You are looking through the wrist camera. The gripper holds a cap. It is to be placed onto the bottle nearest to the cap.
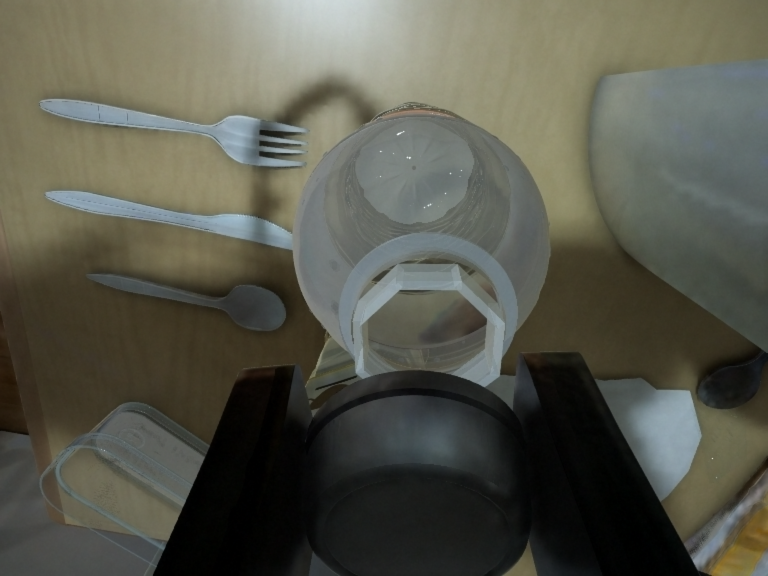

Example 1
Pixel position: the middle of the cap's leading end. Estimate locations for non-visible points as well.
[414, 456]
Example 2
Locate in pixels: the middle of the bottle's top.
[427, 349]
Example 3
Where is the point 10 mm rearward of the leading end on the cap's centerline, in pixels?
[415, 528]
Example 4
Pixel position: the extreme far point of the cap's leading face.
[417, 523]
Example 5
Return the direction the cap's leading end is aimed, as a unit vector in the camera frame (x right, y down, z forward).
[0.05, -0.48, 0.87]
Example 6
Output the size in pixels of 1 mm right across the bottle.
6.5
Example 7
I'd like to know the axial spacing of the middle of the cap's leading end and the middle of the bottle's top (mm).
13
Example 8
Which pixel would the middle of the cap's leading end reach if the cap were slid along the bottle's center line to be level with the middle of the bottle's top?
[413, 394]
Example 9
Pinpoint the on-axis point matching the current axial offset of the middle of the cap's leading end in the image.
[431, 406]
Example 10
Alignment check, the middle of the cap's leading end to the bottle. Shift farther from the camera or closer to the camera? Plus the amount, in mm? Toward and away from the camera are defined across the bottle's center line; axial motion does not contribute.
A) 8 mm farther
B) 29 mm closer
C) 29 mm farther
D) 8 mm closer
D
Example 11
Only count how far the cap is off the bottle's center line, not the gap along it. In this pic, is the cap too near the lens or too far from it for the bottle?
Too far
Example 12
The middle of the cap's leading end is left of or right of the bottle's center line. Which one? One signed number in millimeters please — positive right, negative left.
-2
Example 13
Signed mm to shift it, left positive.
-2 mm
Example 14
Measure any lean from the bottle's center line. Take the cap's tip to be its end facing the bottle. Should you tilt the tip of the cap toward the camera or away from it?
away
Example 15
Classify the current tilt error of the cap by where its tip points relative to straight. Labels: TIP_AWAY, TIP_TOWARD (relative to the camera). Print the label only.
TIP_TOWARD
